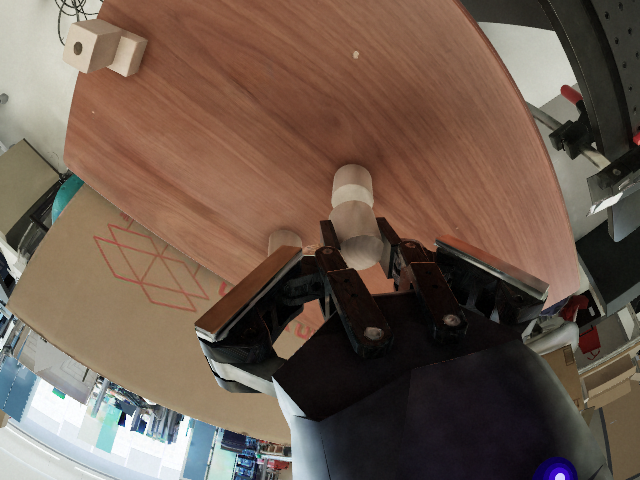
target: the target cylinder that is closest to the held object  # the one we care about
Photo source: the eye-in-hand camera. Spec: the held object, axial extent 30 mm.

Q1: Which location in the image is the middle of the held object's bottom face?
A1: [351, 218]
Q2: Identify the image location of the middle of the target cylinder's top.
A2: [352, 202]
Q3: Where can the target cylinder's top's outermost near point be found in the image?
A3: [352, 184]
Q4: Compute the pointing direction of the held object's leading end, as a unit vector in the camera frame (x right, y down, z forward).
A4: [-0.09, -0.70, 0.71]
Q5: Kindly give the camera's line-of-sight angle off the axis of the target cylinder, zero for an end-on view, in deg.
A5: 35
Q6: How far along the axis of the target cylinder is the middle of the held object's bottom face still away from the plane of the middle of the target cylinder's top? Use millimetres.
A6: 19.9 mm
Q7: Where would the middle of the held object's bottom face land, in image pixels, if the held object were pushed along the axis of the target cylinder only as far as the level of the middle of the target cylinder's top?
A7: [351, 200]
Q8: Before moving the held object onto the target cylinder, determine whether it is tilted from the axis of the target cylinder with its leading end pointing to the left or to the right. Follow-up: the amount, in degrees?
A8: 10° left
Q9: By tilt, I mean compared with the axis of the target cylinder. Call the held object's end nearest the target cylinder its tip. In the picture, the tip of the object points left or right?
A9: left
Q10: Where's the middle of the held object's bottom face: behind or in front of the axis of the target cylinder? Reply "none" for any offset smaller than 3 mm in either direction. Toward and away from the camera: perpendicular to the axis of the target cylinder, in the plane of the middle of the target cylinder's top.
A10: none
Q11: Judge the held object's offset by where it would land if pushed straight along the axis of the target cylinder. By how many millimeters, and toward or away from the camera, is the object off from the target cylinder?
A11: 1.9 mm toward the camera.
